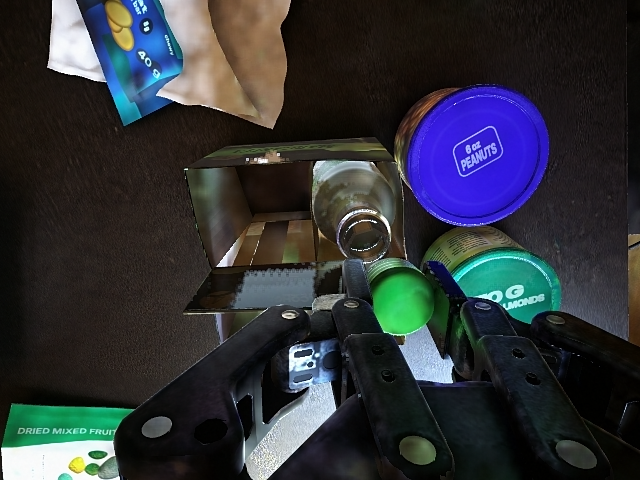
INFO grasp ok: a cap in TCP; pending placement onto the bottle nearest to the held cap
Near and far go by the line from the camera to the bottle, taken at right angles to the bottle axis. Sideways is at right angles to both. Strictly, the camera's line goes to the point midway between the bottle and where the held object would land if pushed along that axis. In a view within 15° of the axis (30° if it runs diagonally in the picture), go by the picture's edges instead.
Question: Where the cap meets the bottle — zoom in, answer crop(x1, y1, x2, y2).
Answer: crop(300, 210, 450, 360)
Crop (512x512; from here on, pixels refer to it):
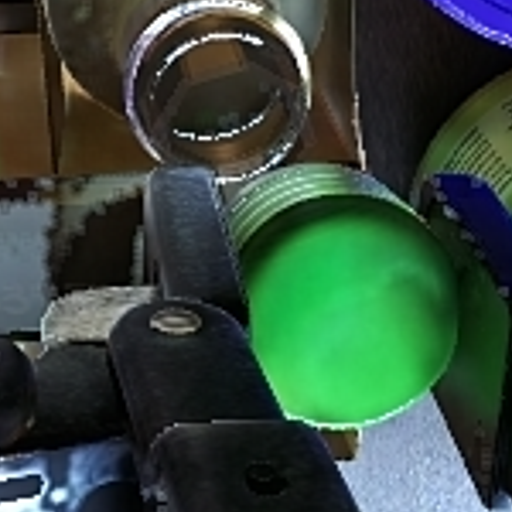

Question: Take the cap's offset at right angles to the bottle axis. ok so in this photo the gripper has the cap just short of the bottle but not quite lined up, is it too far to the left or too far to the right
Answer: too far to the right

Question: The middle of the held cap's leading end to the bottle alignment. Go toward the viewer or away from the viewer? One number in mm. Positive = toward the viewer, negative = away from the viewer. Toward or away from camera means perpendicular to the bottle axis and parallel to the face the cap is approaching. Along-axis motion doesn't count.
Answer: 12.2

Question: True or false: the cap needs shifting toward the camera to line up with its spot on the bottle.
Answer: True

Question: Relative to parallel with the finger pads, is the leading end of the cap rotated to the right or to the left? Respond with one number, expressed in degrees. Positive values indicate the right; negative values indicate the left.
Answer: 0

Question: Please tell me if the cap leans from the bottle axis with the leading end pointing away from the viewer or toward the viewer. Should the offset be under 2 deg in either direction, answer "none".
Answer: Away

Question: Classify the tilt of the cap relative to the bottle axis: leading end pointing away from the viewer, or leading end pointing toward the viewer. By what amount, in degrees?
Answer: Away, 12 deg

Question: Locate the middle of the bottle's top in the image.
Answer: [234, 138]

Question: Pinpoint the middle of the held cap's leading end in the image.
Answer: [312, 271]

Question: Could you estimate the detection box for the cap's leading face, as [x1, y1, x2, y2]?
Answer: [202, 162, 423, 378]

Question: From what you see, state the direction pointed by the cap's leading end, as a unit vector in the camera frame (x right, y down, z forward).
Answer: [-0.01, -0.13, 0.99]

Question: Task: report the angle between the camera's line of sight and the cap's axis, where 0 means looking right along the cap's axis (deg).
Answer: 17 deg

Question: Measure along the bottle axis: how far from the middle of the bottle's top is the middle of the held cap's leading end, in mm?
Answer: 16.4 mm

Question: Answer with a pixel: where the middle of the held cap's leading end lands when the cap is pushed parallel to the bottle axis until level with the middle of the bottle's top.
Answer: [290, 213]
